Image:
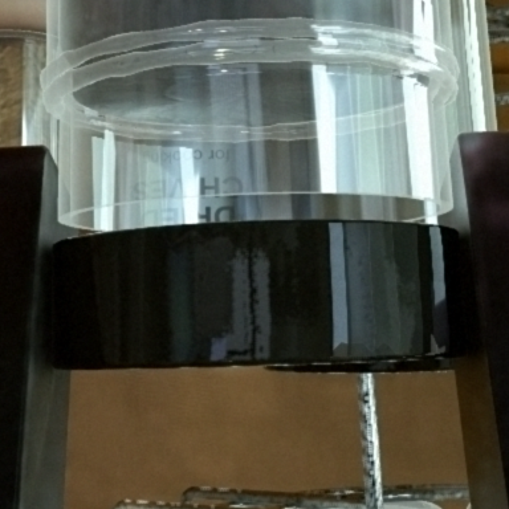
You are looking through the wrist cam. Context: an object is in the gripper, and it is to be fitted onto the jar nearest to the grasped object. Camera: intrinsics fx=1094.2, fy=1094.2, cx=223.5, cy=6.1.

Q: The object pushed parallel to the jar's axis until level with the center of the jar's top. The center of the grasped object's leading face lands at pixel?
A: (254, 224)

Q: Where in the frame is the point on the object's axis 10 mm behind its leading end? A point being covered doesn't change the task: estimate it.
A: (258, 337)

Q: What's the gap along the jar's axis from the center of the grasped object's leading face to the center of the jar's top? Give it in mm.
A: 1.8 mm

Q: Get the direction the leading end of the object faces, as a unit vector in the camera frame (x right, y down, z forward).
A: [-0.03, -0.95, 0.30]

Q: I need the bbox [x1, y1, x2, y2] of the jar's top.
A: [57, 191, 452, 235]

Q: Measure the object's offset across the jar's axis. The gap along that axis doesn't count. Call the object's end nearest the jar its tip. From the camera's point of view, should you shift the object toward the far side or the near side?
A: The near side

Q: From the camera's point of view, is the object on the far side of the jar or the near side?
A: The far side

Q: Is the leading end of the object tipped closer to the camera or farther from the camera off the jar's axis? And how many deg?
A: 0°

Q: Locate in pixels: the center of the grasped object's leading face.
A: (255, 241)

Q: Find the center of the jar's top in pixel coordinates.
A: (254, 216)
